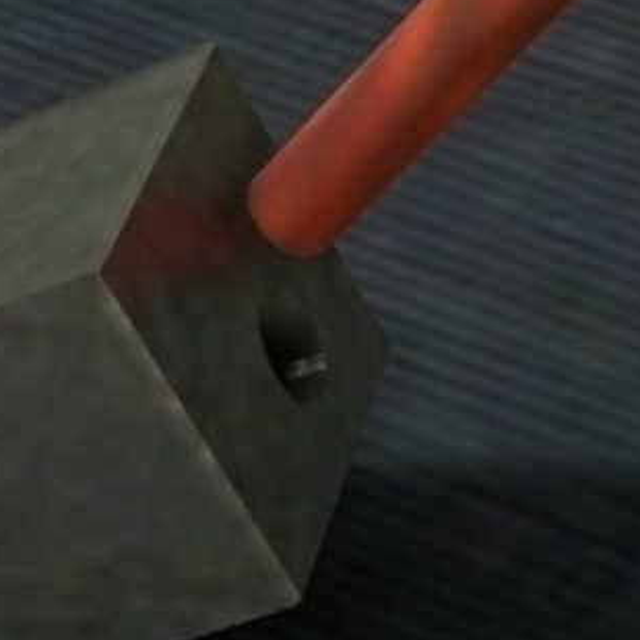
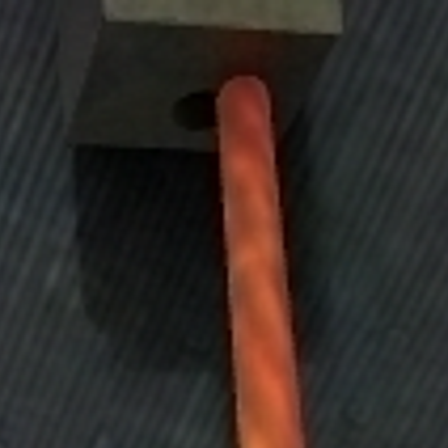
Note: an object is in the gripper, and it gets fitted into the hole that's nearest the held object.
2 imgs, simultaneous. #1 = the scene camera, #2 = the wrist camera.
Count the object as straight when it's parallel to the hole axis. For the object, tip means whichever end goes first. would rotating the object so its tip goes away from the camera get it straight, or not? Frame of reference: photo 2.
no
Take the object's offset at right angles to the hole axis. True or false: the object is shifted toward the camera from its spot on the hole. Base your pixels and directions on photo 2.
True
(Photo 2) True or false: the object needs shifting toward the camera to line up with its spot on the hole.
False
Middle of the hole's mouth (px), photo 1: (292, 344)
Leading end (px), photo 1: (288, 216)
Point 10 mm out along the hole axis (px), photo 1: (393, 308)
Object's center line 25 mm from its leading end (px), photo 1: (455, 44)
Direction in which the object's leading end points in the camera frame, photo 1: [-0.53, 0.53, 0.66]
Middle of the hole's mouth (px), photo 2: (201, 110)
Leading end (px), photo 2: (242, 98)
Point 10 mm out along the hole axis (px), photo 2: (205, 163)
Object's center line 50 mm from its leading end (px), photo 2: (257, 285)
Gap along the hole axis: 3.9 mm
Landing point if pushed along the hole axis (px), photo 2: (241, 77)
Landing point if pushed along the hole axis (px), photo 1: (249, 230)
